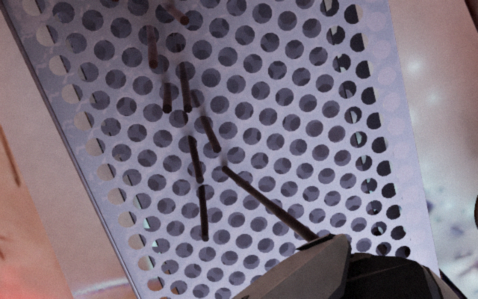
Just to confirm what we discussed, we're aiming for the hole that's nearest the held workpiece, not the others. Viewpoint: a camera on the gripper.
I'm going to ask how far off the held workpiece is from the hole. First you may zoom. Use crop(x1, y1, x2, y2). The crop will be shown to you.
crop(170, 130, 270, 230)
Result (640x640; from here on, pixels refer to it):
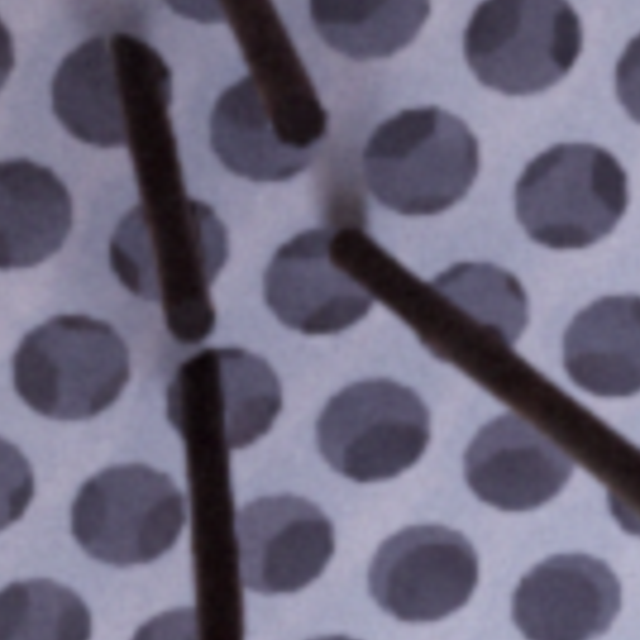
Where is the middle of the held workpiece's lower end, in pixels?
x=350, y=250
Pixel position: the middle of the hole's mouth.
x=321, y=282
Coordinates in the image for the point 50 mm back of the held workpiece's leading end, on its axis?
x=568, y=423
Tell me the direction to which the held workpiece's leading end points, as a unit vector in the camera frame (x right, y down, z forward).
[-0.26, -0.15, 0.95]
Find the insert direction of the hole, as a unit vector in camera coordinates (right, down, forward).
[-0.16, -0.35, 0.92]
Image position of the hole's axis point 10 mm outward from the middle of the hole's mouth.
x=341, y=342
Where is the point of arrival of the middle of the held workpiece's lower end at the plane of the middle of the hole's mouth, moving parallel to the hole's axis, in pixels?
x=348, y=245
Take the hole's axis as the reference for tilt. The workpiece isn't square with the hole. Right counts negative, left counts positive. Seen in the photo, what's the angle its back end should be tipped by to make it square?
9°
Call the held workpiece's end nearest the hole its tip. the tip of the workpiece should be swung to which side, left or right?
right
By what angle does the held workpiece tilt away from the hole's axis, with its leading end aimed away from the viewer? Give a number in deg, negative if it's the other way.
9
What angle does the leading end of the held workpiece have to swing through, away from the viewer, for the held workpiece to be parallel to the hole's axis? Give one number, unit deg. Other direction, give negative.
-9
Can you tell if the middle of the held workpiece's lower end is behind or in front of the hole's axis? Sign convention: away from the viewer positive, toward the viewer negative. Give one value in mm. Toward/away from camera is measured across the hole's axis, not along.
-2
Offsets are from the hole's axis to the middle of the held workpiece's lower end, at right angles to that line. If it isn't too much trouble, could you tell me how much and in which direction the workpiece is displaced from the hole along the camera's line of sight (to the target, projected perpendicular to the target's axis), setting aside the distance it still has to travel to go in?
2 mm toward the camera
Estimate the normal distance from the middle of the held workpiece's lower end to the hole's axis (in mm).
3 mm
